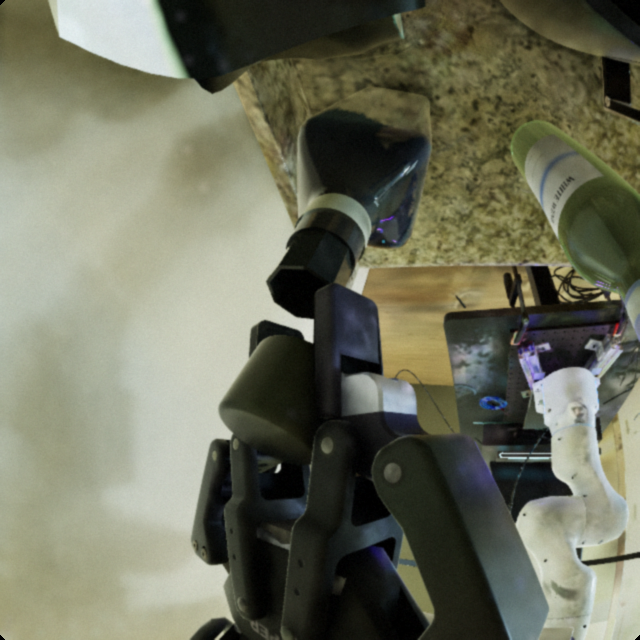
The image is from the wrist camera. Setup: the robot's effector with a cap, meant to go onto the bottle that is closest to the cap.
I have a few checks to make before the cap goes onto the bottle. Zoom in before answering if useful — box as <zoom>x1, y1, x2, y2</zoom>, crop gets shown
<zoom>140, 180, 470, 510</zoom>
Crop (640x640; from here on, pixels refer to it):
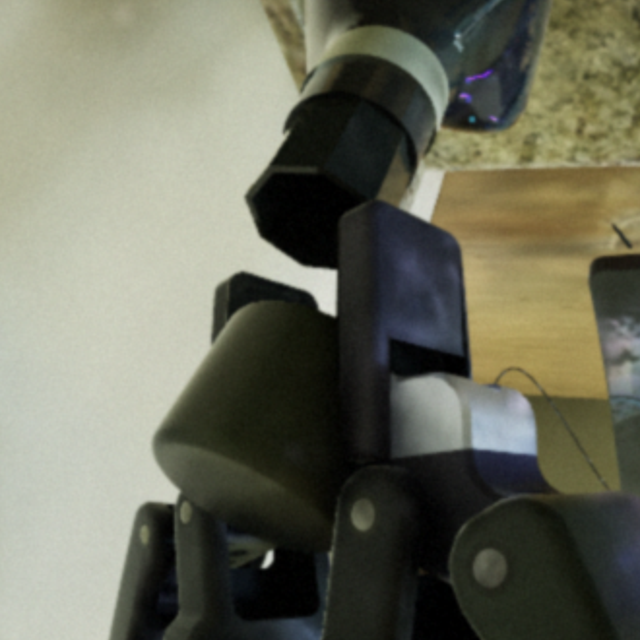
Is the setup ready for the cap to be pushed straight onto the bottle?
Not yet. Swing the cap's tail end 5 degrees right and 3 degrees farther from the camera, pivoting on its leading end. Move the cap 10.8 mm left and 6.4 mm closer to the camera. Then push it straight on.
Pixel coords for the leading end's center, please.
[313, 370]
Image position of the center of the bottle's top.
[312, 221]
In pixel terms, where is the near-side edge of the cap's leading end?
[343, 319]
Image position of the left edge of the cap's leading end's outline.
[228, 324]
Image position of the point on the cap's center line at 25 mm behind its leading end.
[245, 499]
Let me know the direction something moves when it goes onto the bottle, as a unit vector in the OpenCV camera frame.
[0.30, -0.73, 0.62]
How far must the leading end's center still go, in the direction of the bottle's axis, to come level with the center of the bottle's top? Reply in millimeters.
23.9 mm
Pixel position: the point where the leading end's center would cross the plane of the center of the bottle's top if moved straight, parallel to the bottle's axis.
[356, 266]
